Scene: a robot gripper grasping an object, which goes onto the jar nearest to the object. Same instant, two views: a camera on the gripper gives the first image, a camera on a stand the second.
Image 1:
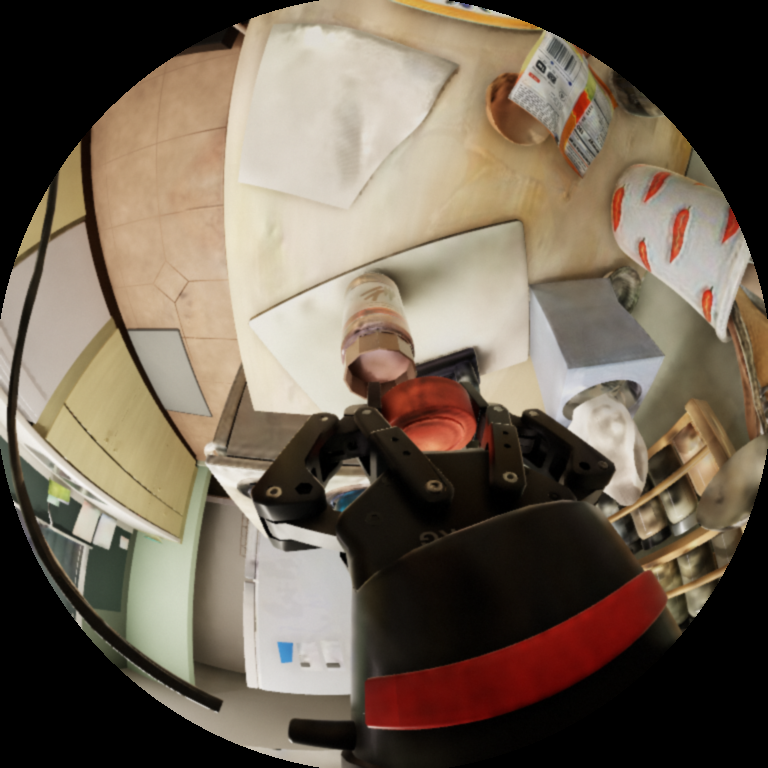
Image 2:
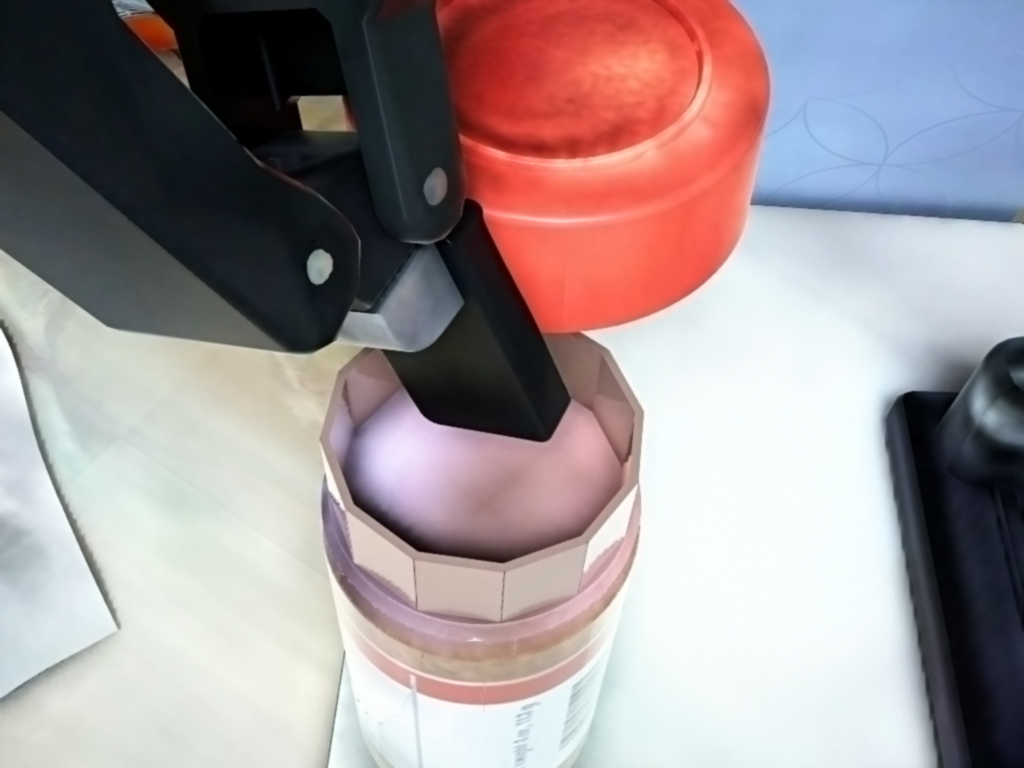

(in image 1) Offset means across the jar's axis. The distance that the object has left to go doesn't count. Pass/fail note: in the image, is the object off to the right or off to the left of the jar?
Off to the right
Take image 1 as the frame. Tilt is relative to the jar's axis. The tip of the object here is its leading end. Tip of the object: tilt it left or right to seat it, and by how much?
Left by 2°
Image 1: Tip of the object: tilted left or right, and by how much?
Right by 2°
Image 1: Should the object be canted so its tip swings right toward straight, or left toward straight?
Left
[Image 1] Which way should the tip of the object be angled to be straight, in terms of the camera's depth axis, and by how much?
Toward the camera, 2°
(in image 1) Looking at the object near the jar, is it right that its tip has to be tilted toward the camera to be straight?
Yes
